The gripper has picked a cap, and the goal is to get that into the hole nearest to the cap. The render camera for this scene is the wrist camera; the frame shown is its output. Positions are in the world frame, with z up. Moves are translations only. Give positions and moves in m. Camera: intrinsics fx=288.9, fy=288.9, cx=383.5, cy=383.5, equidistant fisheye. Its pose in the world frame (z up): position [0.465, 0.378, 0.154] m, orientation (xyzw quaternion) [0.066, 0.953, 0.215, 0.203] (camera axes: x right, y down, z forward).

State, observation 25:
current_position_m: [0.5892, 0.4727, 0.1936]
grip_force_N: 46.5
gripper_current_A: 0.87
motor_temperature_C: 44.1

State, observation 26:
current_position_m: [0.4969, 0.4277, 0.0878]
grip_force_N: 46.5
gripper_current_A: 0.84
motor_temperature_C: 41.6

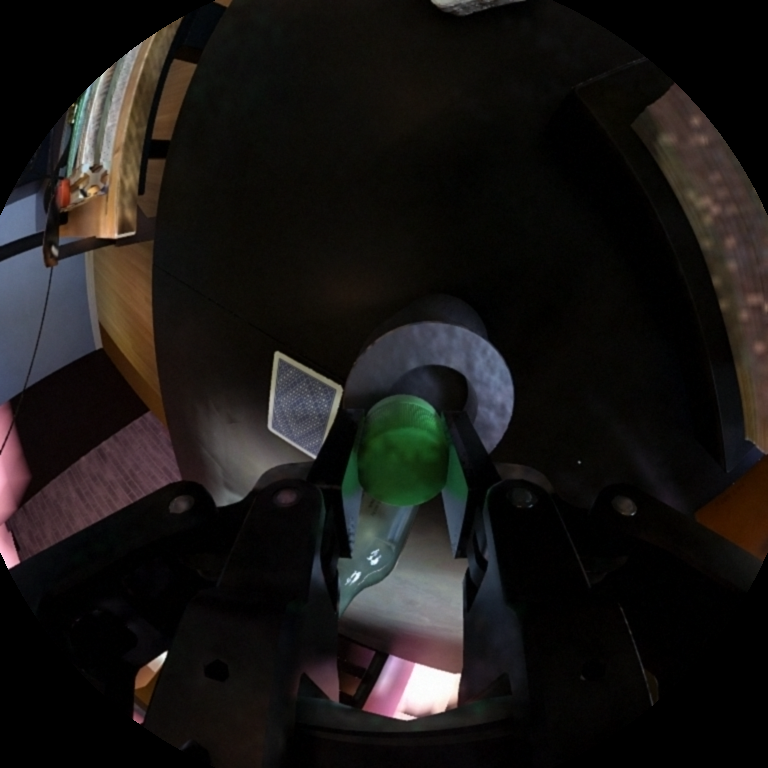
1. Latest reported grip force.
46.5 N
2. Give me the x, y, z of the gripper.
[0.4969, 0.4277, 0.0878]
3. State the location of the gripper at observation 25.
[0.5892, 0.4727, 0.1936]
